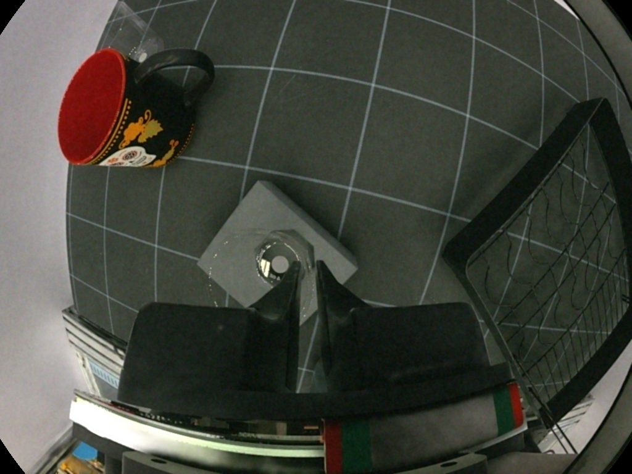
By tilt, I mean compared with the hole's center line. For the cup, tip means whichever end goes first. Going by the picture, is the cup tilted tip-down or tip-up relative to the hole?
tip-down
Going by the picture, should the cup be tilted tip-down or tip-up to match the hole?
tip-up
